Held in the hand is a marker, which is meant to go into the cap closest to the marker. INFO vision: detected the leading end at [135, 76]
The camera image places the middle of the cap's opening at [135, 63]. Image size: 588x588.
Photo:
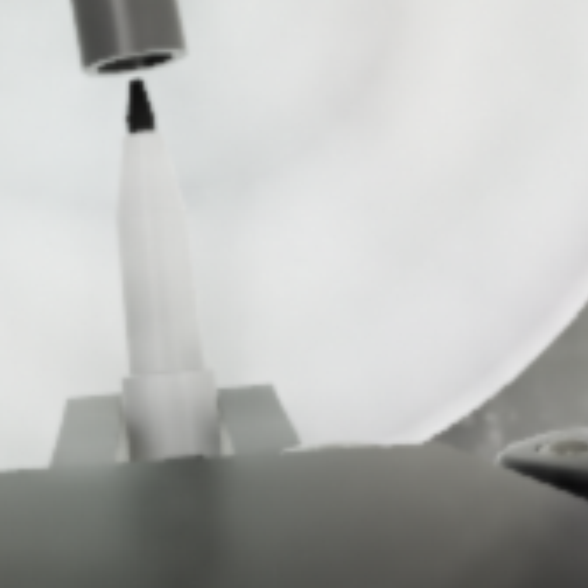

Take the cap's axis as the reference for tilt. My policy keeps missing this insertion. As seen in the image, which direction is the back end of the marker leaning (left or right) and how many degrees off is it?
Left, 4 degrees
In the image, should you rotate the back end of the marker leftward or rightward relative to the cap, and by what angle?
Rightward, 4°
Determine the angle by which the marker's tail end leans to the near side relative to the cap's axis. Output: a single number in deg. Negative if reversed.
1
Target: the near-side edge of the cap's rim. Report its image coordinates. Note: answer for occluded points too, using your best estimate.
[134, 55]
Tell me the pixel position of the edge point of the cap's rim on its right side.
[174, 55]
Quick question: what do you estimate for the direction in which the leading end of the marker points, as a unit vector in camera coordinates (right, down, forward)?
[-0.09, -0.98, 0.18]
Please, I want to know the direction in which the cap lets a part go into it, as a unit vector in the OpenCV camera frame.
[-0.16, -0.97, 0.17]
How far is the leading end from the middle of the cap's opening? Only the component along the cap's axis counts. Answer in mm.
1.7 mm
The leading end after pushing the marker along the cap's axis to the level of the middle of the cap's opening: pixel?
[133, 63]
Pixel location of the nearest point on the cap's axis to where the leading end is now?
[137, 76]
